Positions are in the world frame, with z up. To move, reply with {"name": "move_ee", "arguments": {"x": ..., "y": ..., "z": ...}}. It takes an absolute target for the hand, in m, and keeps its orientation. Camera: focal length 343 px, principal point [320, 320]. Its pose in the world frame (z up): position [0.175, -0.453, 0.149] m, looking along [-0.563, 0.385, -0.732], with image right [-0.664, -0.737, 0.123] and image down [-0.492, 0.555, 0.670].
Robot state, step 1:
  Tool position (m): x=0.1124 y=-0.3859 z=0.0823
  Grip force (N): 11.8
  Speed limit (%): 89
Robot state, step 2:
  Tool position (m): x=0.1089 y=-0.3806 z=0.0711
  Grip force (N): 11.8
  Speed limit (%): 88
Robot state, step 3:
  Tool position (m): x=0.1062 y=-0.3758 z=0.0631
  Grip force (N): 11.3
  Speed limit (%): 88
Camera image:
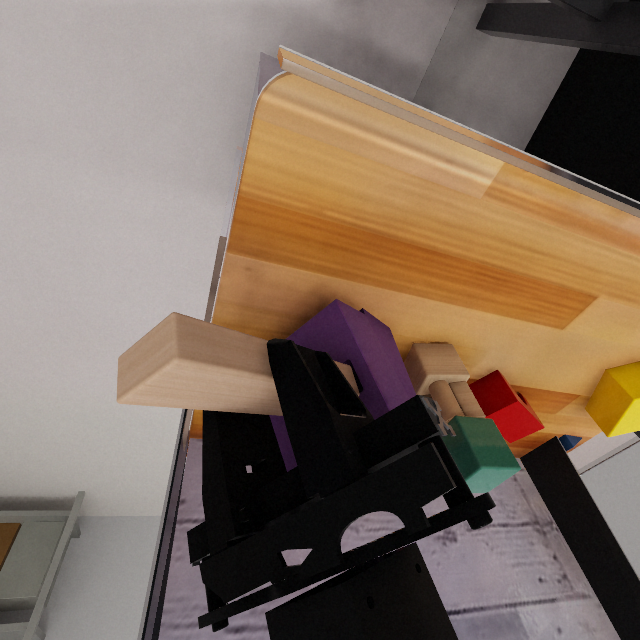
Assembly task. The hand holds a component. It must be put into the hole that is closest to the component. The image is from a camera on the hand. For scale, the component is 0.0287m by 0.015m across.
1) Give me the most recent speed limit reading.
88%

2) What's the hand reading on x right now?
0.1062

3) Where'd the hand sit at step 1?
x=0.1124 y=-0.3859 z=0.0823

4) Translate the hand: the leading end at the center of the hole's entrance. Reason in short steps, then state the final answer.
Now at x=0.1062 y=-0.3758 z=0.0631
Move by x=-0.0003 y=-0.0003 z=-0.0010
x: 0.1062 - 0.0003 = 0.1059
y: -0.3758 - 0.0003 = -0.3761
z: 0.0631 - 0.0010 = 0.0621
Final answer: {"name": "move_ee", "arguments": {"x": 0.1059, "y": -0.3761, "z": 0.0621}}
